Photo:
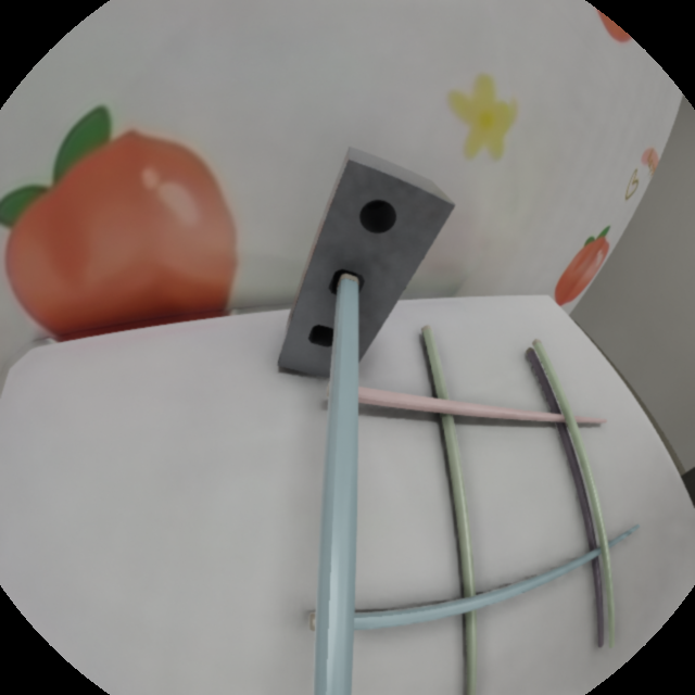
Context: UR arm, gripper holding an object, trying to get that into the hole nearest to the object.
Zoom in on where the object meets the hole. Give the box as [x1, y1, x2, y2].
[270, 220, 400, 350]
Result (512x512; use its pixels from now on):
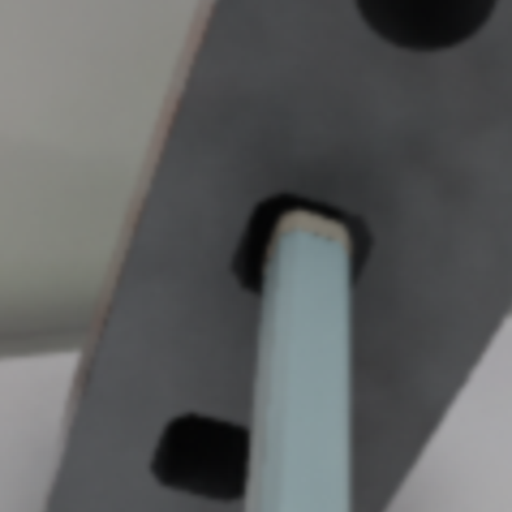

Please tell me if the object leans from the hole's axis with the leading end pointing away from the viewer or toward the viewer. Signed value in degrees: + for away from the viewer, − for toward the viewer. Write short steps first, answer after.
Leading end at (307, 240)
30 mm back along its center line: (299, 448)
If it were straight, that would be at (304, 462)
The difference has a component of 13.8 px toward the viewer
At about 9.65 px/mm, that's 13.8 / 9.65 = 1.4 mm
Its rear end leans asin(1.4 / 30) = 3° that way, so its leading end points away from the viewer
Answer: 3

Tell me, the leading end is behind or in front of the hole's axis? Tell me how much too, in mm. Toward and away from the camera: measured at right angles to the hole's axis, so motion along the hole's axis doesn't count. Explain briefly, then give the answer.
Leading end at (307, 240), hole at (301, 254)
Gap along the axis ≈ 4.8 mm
Pushed straight in, it lands at (308, 214)
Its miss has a component of 40.1 px toward the viewer
Scale that way ≈ 8.39 px/mm
Offset = 40.1 / 8.39 = 4.8 mm
Answer: In front, 4.8 mm

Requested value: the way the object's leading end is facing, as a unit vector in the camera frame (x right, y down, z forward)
[0.02, -0.69, 0.72]

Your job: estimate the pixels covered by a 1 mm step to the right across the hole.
10.0

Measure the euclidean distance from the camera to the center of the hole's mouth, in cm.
11.6 cm
